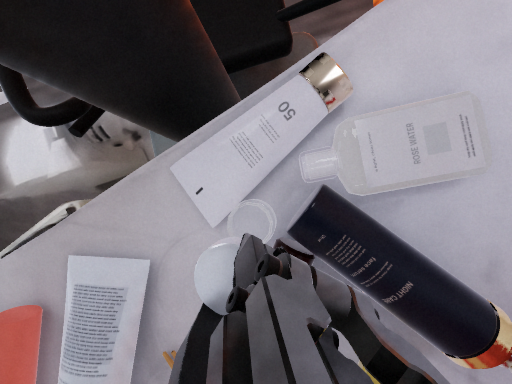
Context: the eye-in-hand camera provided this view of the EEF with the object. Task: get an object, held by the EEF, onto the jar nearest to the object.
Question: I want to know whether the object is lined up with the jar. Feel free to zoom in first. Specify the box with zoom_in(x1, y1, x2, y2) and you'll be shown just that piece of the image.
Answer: zoom_in(170, 180, 320, 330)
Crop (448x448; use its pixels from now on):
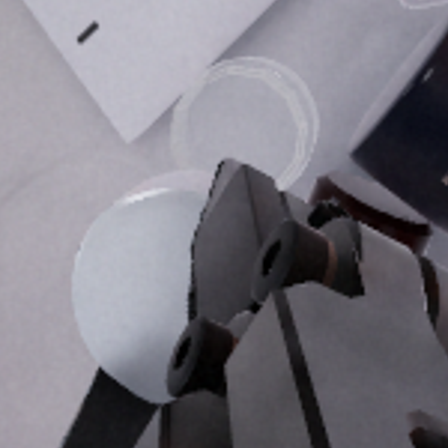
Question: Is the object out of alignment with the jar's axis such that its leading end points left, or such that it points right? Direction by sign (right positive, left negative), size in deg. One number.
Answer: 2.0
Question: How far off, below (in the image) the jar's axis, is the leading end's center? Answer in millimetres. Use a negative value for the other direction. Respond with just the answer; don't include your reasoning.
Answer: 18.0
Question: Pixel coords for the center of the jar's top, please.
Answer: (235, 136)
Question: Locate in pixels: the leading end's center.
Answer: (196, 270)
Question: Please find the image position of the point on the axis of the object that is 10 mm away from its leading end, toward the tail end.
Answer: (178, 294)
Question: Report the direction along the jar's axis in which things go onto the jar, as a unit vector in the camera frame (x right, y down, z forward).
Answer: [0.15, 0.00, 0.99]
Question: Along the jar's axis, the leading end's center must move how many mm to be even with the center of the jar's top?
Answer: Hard to tell when looking along the axis: roughly 27 to 43 mm. A side view would settle it.
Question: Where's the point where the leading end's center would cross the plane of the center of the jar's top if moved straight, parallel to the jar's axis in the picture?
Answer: (234, 214)
